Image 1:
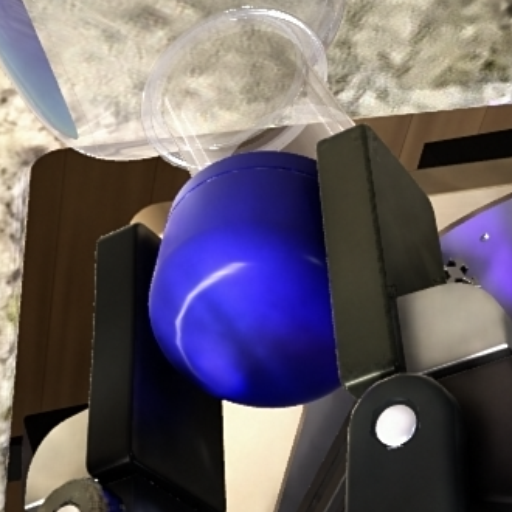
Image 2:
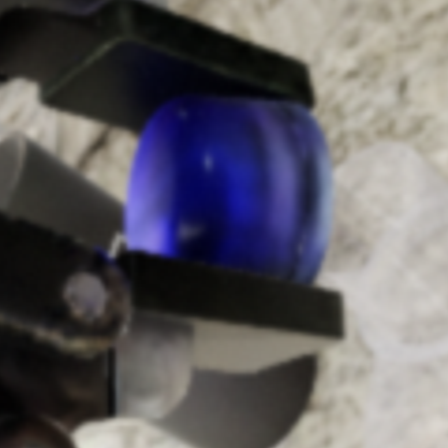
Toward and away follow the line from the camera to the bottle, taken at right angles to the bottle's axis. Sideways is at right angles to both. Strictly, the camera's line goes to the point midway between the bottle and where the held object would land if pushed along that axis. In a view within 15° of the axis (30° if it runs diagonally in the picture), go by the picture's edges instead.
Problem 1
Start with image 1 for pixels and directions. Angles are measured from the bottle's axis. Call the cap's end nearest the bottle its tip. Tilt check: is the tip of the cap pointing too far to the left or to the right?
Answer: right

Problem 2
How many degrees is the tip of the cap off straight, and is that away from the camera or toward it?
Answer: 19.4°, away from the camera

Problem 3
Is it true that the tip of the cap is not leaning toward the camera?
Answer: Yes

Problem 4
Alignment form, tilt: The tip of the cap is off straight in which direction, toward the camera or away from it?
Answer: The tip is off straight by 19.4° away from the camera.

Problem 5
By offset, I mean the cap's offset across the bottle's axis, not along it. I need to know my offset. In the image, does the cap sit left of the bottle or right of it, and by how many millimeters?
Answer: Left of it, 6.4 mm

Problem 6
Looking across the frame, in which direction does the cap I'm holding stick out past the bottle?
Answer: To the left.
